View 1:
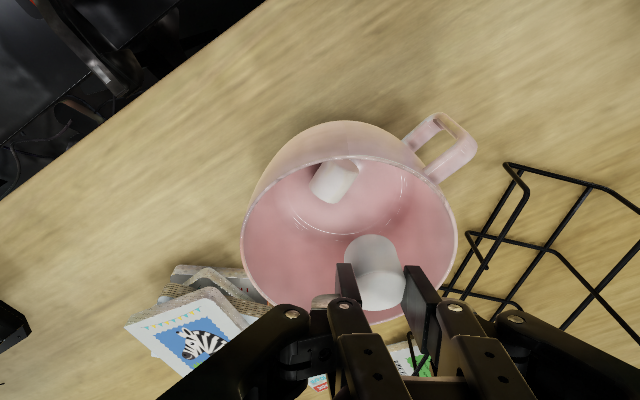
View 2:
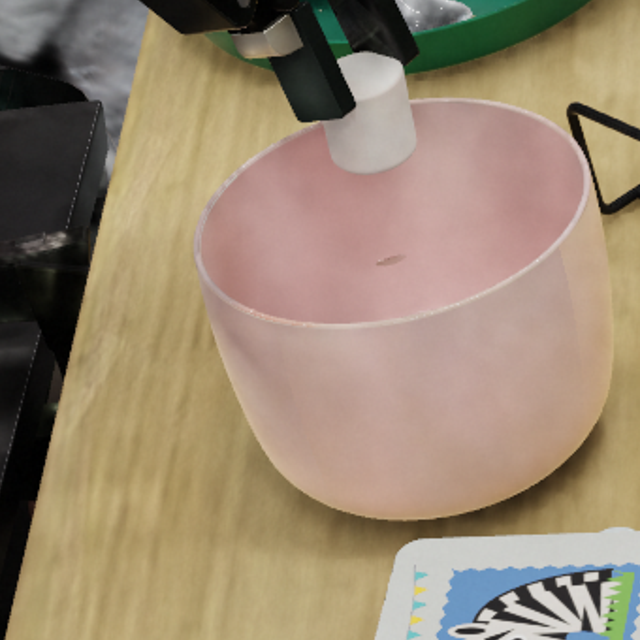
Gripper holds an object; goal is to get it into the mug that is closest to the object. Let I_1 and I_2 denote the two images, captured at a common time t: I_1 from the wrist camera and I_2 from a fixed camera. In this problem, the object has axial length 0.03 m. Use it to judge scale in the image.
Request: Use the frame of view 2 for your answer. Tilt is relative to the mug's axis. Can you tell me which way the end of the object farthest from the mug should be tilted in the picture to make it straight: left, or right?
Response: Left

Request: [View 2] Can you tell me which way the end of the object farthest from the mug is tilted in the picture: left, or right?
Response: Right

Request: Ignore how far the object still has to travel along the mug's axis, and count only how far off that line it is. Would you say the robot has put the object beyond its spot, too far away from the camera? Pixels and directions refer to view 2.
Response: Yes

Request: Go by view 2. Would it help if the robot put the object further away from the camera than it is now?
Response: No

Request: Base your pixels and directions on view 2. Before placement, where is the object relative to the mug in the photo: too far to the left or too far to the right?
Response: It's too far to the left.
